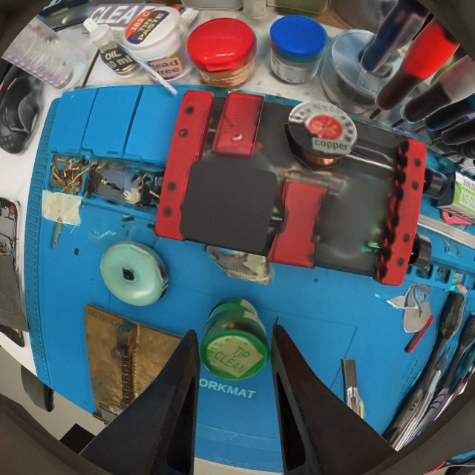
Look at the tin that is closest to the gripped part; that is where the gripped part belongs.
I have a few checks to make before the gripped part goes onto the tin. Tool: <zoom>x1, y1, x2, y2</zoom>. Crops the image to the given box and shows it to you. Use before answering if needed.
<zoom>180, 270, 320, 410</zoom>
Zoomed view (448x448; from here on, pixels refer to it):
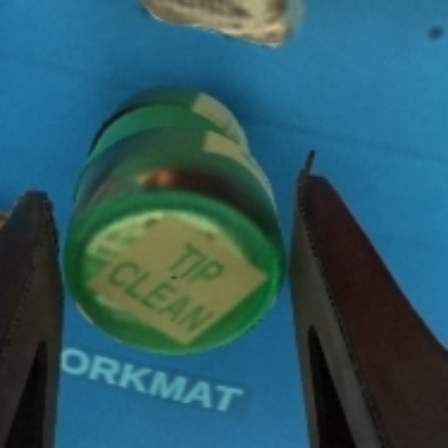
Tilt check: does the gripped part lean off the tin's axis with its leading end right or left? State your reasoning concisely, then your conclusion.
Leading end at (174, 215)
10 mm back along its center line: (174, 250)
If it were straight, that would be at (166, 249)
The difference has a component of 8.4 px right
At about 7.28 px/mm, that's 8.4 / 7.28 = 1.2 mm
Its tail end leans asin(1.2 / 10) = 7° that way, so its leading end points left
Final answer: Left
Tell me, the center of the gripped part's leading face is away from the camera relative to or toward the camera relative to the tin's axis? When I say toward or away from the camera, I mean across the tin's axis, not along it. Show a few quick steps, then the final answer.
Leading end at (174, 215), tin at (154, 212)
Gap along the axis ≈ 4.9 mm
Pushed straight on, it lands at (178, 201)
Its miss has a component of 17.0 px toward the camera
Scale that way ≈ 5.5 px/mm
Offset = 17.0 / 5.5 = 3.1 mm
Final answer: Toward
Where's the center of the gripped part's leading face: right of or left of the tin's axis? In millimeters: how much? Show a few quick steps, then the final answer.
Leading end at (174, 215), tin at (154, 212)
Gap along the axis ≈ 4.9 mm
Pushed straight on, it lands at (178, 201)
Its miss has a component of 20.0 px right
Scale that way ≈ 6.43 px/mm
Offset = 20.0 / 6.43 = 3.1 mm
Final answer: Right, 3.1 mm
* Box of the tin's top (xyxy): [73, 136, 239, 281]
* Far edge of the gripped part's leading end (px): (151, 293)
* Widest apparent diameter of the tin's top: 168 px
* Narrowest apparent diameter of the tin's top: 142 px
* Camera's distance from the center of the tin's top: 12.5 cm
